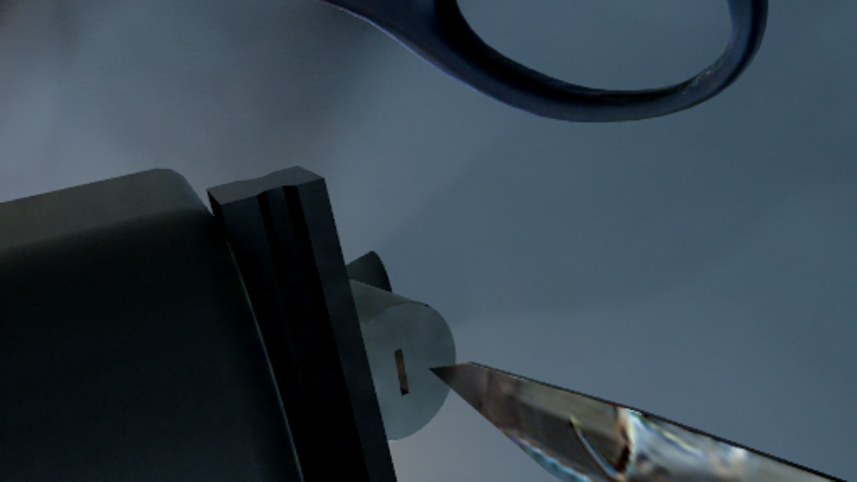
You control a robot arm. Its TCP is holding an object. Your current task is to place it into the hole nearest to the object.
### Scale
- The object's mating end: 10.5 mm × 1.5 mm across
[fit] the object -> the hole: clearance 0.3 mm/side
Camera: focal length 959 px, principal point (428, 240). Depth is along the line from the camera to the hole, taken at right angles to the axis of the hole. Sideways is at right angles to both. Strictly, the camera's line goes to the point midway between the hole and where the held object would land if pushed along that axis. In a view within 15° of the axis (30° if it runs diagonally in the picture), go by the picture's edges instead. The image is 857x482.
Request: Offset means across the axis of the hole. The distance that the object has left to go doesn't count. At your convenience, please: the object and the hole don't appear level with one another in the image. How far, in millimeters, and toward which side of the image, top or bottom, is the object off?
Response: Toward the top, 3.5 mm

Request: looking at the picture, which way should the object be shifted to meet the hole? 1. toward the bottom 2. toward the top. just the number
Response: 1

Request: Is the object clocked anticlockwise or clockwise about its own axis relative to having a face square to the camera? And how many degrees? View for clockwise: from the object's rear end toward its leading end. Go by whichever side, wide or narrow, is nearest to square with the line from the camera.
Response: anticlockwise, 26°

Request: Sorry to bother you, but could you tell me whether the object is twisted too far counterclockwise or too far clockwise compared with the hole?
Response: Clockwise

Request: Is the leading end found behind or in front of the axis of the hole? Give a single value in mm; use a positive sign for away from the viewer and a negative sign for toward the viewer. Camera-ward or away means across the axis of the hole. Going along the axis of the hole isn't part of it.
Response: 3.2

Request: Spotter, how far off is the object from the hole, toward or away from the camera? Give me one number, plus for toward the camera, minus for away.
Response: -3.2 mm

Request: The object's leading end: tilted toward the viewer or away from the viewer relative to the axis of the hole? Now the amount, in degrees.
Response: away, 9°

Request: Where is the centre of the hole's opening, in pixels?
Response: (401, 372)

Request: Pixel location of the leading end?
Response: (430, 367)

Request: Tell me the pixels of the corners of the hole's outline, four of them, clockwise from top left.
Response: (394, 351), (401, 348), (409, 392), (401, 396)

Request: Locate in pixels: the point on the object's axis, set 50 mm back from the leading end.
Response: (570, 426)

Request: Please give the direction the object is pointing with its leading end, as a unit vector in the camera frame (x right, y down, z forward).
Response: [-0.50, -0.10, 0.86]

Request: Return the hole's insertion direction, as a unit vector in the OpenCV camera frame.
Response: [-0.62, -0.16, 0.77]

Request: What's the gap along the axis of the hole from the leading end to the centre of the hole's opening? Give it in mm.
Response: 4.8 mm

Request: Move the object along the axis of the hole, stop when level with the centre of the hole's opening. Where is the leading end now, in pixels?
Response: (417, 362)

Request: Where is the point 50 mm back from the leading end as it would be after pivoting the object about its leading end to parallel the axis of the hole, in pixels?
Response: (599, 438)

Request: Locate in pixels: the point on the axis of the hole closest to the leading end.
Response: (414, 378)

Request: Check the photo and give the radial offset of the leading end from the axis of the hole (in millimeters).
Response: 4.8 mm
